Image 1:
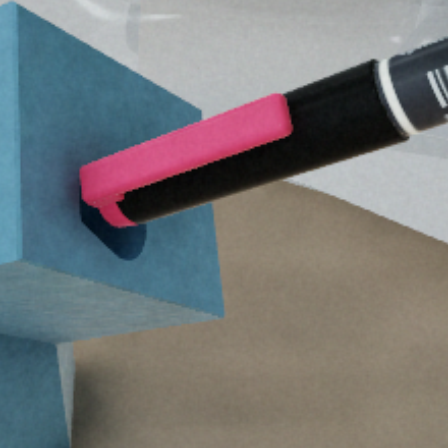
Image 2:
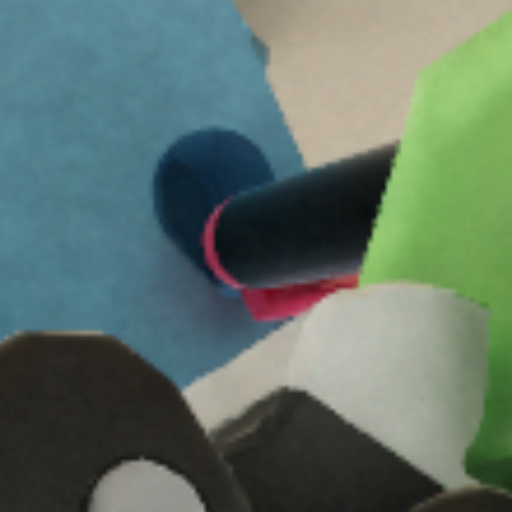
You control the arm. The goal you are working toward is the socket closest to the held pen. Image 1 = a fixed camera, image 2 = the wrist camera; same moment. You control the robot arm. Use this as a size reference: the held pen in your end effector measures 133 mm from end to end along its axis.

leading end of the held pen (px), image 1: [104, 194]
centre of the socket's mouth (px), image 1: [114, 210]
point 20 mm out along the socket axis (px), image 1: [224, 181]
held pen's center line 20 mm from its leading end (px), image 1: [217, 154]
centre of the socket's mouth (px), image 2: [223, 209]
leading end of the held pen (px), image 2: [250, 256]
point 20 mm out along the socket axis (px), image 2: [318, 178]
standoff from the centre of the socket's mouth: 2.3 mm
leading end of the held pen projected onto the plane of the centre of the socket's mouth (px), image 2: [239, 259]
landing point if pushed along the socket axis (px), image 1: [92, 197]
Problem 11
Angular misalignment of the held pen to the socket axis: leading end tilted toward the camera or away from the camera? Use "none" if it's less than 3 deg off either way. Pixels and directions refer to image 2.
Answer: away
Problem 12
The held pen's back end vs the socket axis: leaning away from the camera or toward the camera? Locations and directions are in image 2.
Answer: toward
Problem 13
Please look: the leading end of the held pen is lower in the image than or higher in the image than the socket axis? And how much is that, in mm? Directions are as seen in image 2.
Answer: lower, 5.8 mm
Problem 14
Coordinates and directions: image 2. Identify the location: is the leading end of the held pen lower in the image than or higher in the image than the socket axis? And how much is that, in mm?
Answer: lower, 5.8 mm
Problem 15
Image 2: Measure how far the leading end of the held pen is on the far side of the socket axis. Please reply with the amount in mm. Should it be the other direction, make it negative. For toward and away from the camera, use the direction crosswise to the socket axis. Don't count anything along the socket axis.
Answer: 0.3
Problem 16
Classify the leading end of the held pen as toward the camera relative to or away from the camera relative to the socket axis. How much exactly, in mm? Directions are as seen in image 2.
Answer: away, 0.3 mm
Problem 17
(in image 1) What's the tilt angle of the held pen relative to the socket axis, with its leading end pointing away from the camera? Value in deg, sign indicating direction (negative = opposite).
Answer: -1
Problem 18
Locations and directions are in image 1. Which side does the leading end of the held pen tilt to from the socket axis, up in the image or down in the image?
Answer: down
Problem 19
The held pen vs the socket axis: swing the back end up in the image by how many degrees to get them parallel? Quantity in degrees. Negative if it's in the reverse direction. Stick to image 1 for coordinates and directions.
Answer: -4
